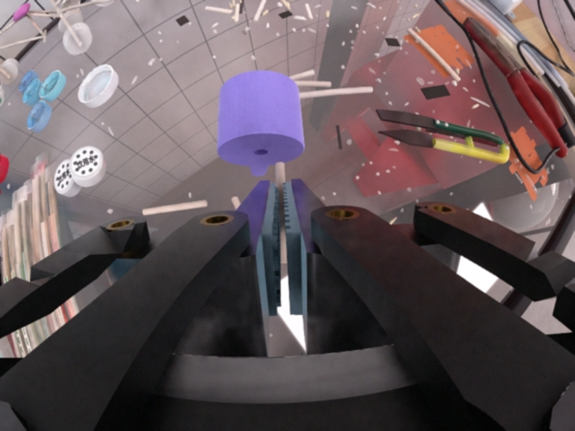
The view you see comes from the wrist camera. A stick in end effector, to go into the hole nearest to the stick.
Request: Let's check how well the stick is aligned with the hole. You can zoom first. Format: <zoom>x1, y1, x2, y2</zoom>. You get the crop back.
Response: <zoom>210, 140, 340, 270</zoom>
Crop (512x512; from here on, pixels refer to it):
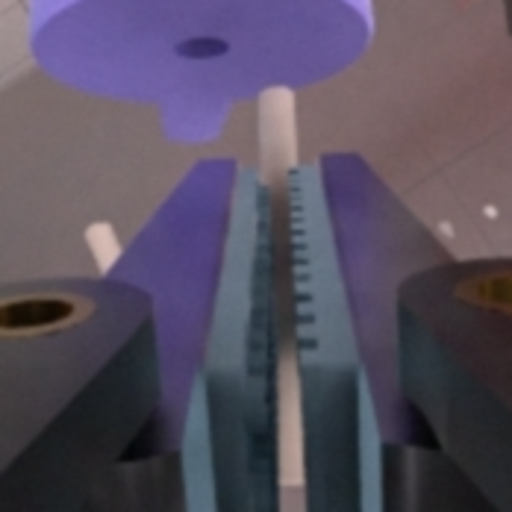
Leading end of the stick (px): (275, 90)
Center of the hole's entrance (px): (201, 48)
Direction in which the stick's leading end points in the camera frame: [-0.05, -0.99, 0.16]
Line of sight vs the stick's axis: 69°
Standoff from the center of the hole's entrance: 7.3 mm
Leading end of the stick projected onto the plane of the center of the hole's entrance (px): (272, 34)
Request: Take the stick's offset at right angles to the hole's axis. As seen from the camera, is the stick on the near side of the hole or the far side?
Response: near
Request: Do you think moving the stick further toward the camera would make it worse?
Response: Yes
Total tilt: 1°
